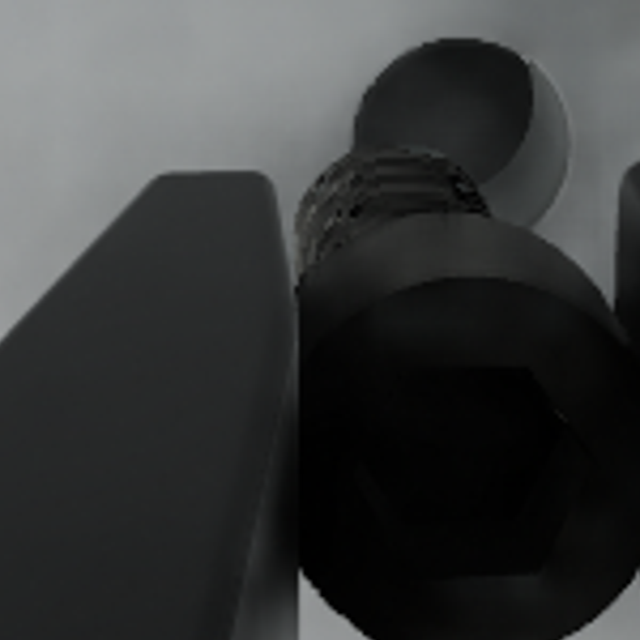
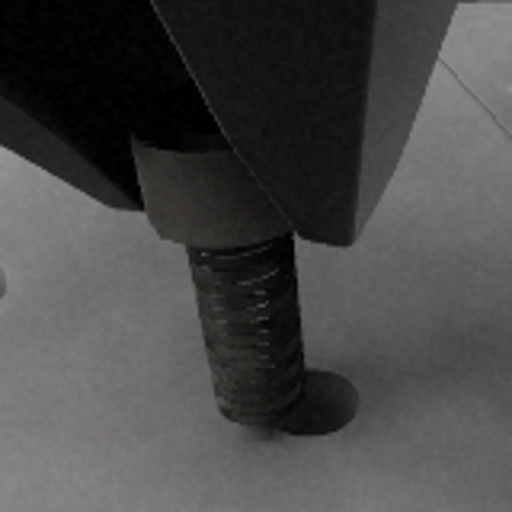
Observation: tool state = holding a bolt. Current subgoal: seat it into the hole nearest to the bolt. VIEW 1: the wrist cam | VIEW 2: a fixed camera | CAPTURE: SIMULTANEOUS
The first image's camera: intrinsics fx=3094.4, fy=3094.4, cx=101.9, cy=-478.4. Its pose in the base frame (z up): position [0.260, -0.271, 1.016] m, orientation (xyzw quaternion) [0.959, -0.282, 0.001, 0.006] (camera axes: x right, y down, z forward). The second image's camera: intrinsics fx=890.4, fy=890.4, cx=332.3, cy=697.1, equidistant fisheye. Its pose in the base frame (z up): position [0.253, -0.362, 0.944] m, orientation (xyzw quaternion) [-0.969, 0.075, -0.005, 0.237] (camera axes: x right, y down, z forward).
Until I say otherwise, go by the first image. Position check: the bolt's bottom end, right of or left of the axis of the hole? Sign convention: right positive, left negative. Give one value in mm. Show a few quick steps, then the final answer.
Leading end at [390, 237], hole at [461, 145]
Gap along the axis ≈ 2.6 mm
Pushed straight in, it lands at [384, 222]
Its miss has a component of 76.7 px left
Scale that way ≈ 23.92 px/mm
Offset = 76.7 / 23.92 = 3.2 mm
=> -3.2

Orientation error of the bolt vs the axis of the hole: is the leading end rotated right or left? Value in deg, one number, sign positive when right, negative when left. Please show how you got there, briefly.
Leading end at [390, 237]
20 mm back along its center line: [443, 390]
If it were straight, that would be at [447, 377]
The difference has a component of 3.7 px left
At about 28.98 px/mm, that's 3.7 / 28.98 = 0.1 mm
Its back end leans asin(0.1 / 20) = 0° that way
=> 0

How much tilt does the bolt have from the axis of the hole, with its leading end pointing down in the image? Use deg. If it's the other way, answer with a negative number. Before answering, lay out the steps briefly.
Leading end at [390, 237]
20 mm back along its center line: [443, 390]
If it were straight, that would be at [447, 377]
The difference has a component of 12.4 px down in the image
At about 28.91 px/mm, that's 12.4 / 28.91 = 0.4 mm
Its back end leans asin(0.4 / 20) = 1° that way, so its leading end points up in the image
=> -1

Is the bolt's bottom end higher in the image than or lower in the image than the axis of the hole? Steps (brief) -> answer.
Leading end at [390, 237], hole at [461, 145]
Gap along the axis ≈ 2.6 mm
Pushed straight in, it lands at [384, 222]
Its miss has a component of 77.1 px down in the image
Scale that way ≈ 23.88 px/mm
Offset = 77.1 / 23.88 = 3.2 mm
=> lower
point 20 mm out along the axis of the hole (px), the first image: [529, 265]
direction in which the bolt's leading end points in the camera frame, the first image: [0.00, -0.03, 1.00]
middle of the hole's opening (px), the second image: [310, 400]
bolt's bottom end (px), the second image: [261, 393]
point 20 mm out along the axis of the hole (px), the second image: [299, 218]
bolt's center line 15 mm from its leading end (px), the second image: [242, 258]
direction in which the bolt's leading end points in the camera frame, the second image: [0.04, 0.44, 0.89]
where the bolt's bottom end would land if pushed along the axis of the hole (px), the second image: [263, 414]

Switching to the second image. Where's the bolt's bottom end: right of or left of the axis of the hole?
left
